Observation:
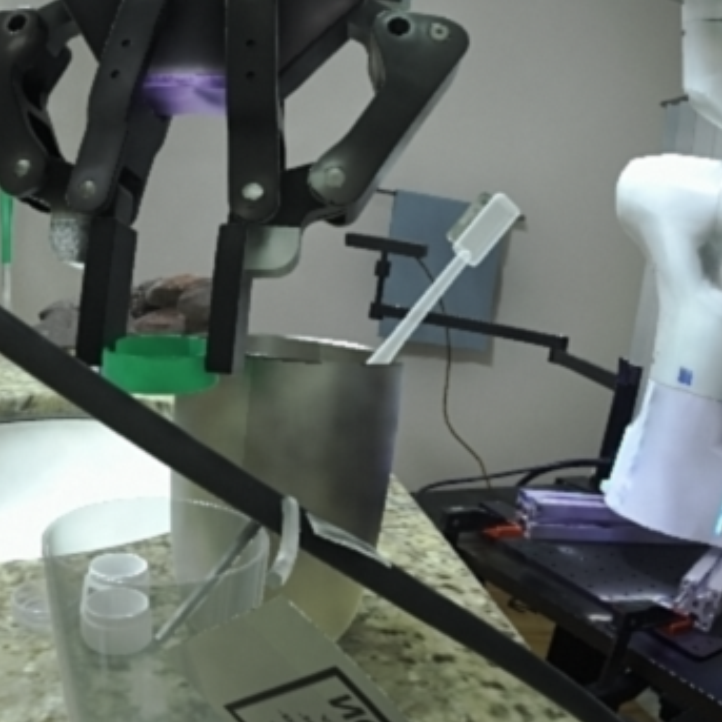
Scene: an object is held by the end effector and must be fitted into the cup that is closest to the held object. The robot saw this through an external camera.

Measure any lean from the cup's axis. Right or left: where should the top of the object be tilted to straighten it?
right
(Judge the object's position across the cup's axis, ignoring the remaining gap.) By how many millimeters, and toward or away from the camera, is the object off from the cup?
31 mm away from the camera.
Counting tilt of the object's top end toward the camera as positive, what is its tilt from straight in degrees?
5°
